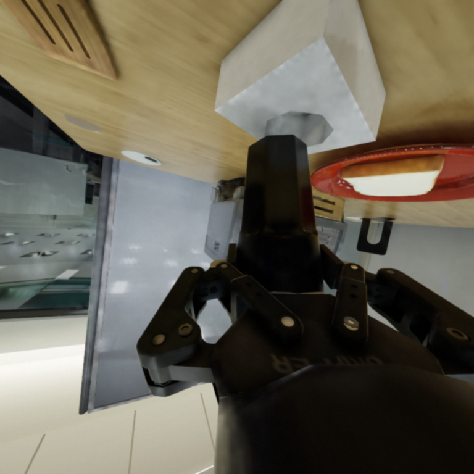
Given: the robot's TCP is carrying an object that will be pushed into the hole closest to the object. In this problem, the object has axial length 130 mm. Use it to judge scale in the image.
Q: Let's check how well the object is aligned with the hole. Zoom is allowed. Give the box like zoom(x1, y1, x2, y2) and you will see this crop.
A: zoom(100, 50, 360, 310)
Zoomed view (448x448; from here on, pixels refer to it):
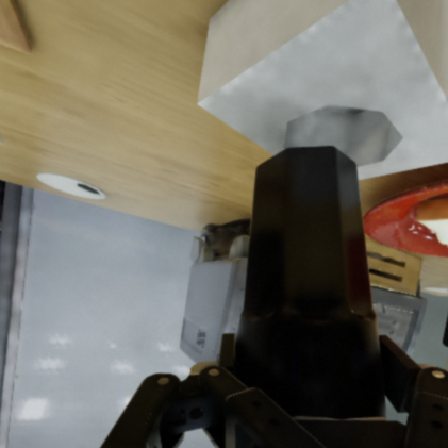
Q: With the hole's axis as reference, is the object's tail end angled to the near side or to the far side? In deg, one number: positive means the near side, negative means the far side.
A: 5
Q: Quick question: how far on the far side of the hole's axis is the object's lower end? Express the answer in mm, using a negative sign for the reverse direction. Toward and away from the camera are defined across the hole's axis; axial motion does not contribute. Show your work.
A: Leading end at [302, 174], hole at [338, 142]
Gap along the axis ≈ 17.4 mm
Pushed straight in, it lands at [308, 141]
Its miss has a component of 0.5 px to the far side
Scale that way ≈ 1.05 px/mm
Offset = 0.5 / 1.05 = 0.5 mm
=> 0.5
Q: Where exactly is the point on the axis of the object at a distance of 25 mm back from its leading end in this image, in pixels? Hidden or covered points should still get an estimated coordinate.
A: [303, 220]
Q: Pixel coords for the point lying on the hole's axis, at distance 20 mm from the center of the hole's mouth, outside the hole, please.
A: [330, 181]
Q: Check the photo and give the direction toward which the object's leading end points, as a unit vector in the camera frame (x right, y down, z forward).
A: [0.01, -1.00, 0.06]
